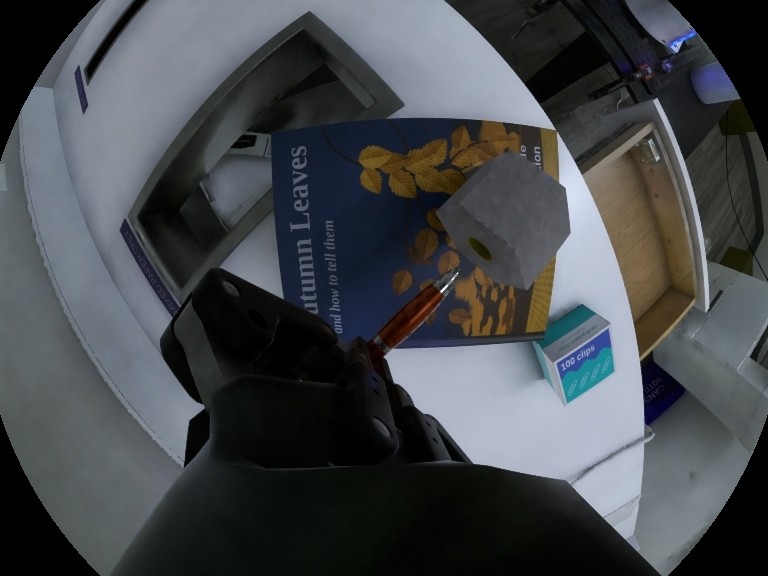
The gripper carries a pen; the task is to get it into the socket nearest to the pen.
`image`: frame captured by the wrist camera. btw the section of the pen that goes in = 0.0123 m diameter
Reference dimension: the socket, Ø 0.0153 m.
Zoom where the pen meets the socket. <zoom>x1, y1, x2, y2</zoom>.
<zoom>380, 210, 520, 350</zoom>
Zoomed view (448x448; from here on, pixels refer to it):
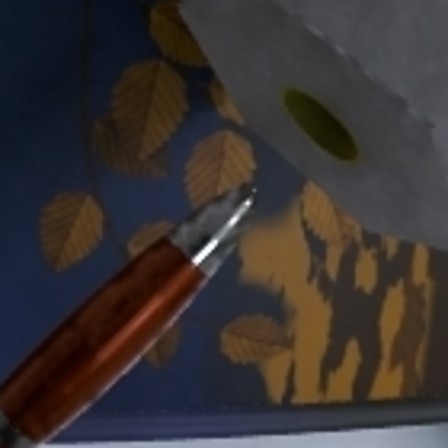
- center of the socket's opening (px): [320, 125]
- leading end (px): [253, 189]
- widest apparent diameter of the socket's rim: 98 px
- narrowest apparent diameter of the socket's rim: 32 px
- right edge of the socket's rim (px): [355, 160]
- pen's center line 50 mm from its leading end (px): [31, 403]
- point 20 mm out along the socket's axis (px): [235, 216]
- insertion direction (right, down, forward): [0.70, -0.71, 0.00]
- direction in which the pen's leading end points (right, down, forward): [0.70, -0.70, -0.14]
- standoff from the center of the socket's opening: 13.7 mm
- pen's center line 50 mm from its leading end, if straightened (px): [32, 416]
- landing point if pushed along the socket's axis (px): [309, 130]
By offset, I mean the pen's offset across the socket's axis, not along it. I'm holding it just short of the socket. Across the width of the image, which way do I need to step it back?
To the right.
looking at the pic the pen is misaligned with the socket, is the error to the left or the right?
to the left
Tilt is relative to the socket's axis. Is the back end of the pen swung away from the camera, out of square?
Yes
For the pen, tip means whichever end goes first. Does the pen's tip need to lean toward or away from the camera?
It needs to lean away from the camera.
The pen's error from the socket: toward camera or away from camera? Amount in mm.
Away from camera, 5.4 mm.
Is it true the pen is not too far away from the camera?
No
